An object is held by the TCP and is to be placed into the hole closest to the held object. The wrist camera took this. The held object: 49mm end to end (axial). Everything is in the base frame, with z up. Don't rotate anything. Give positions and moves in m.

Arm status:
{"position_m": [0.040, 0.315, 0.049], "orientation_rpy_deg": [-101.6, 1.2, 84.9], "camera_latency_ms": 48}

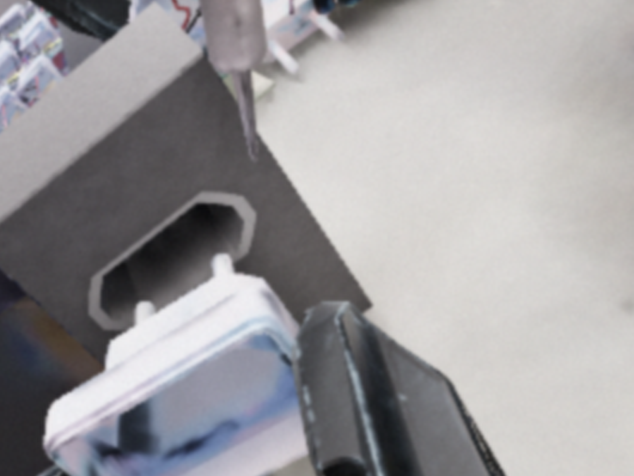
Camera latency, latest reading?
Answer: 48 ms
